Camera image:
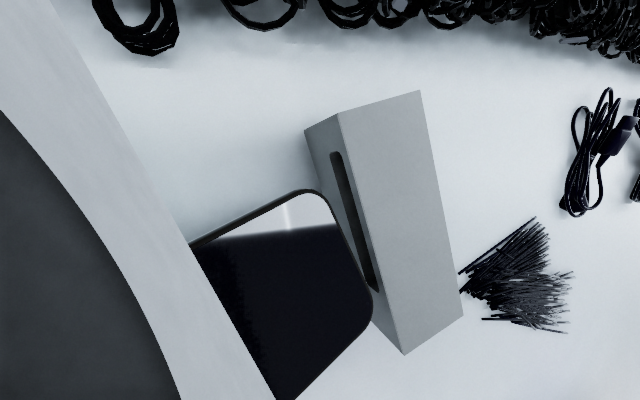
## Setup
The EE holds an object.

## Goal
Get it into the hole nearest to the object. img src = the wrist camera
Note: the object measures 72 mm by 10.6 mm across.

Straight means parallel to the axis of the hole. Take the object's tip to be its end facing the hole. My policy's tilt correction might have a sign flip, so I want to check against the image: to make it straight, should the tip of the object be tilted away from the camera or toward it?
The tip should be tilted toward the camera.
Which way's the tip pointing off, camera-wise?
Away from the camera.
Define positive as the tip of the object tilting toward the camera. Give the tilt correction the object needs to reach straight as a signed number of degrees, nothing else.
10
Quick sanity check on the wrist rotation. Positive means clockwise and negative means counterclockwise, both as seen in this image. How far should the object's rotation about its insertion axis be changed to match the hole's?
8°
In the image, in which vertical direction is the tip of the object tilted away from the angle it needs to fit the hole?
Up
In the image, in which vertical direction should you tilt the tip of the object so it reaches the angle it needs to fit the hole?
Down
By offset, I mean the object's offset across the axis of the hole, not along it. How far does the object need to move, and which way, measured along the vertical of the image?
8.4 mm toward the top
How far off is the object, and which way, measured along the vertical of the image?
8.4 mm toward the bottom
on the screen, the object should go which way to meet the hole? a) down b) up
b
